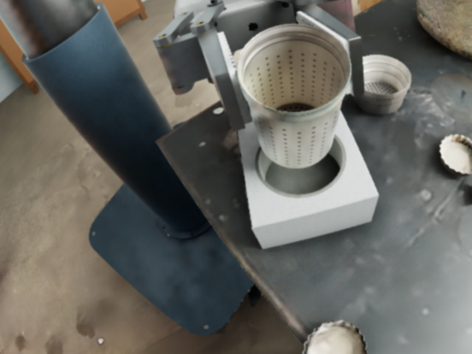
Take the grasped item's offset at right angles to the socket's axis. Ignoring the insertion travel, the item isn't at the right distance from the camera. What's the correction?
Bring it closer to the camera.
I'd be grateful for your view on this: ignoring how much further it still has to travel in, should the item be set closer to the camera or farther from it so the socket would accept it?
closer
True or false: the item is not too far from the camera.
False
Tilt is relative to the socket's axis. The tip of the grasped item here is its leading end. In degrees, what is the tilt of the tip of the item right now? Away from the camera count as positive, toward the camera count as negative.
+15°
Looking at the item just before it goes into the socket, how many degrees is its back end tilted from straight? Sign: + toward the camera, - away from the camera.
+15°
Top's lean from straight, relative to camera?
15° toward the camera.
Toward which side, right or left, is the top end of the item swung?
right
